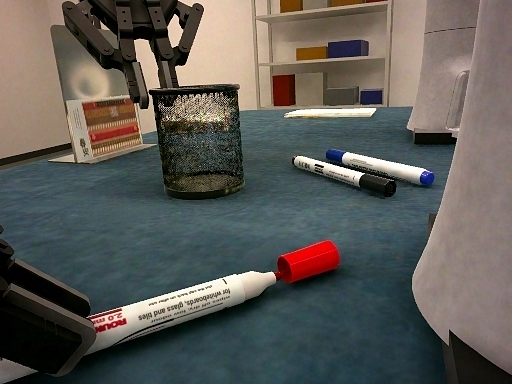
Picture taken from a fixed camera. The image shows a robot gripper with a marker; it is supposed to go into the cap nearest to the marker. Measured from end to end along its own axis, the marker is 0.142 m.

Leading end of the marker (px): (282,274)
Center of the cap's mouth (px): (284,269)
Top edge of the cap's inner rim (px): (280,257)
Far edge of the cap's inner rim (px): (279,271)
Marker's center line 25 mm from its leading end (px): (240,287)
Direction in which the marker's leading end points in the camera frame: [0.88, -0.17, 0.45]
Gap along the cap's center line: 2.3 mm
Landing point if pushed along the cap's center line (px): (286,273)
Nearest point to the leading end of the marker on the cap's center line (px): (280,270)
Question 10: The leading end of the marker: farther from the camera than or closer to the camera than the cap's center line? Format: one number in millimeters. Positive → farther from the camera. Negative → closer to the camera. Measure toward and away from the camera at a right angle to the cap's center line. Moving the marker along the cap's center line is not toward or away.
-0.6
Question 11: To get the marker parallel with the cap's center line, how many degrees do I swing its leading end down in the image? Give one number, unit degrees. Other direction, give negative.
-1
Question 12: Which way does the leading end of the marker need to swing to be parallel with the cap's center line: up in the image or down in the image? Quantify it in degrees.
1° up
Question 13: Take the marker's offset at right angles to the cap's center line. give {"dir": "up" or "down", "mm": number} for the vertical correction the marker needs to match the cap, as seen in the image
{"dir": "up", "mm": 2.2}
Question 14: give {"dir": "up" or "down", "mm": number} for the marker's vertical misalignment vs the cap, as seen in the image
{"dir": "down", "mm": 2.2}
